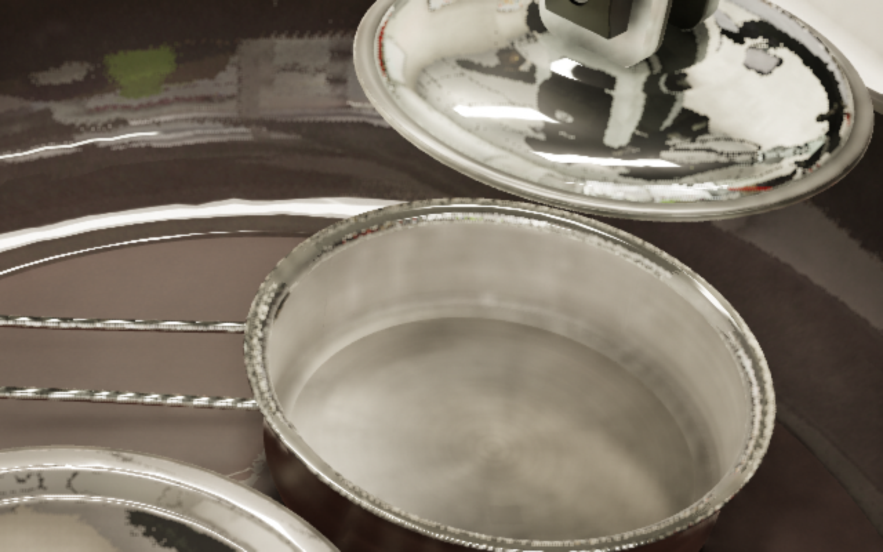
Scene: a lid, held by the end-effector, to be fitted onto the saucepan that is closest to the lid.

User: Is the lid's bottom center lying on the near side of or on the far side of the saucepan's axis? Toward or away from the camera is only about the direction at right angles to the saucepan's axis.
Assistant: Far side
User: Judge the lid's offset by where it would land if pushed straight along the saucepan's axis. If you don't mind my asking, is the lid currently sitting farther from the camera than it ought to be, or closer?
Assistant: farther
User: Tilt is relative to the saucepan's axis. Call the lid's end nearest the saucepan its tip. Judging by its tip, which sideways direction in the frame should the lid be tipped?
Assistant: Left
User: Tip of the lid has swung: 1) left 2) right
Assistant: 2
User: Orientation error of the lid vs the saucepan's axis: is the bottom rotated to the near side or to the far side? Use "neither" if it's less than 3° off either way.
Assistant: neither
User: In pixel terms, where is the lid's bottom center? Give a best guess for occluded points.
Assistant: [612, 79]
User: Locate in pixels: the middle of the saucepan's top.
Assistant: [512, 353]
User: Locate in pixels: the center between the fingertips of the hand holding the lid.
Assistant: [624, 21]
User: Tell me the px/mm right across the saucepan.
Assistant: 5.4
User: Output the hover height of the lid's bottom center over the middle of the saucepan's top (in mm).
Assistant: 44
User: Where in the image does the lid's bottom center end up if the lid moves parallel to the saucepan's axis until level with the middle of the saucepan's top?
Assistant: [571, 267]
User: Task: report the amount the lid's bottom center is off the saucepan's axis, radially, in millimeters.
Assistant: 31
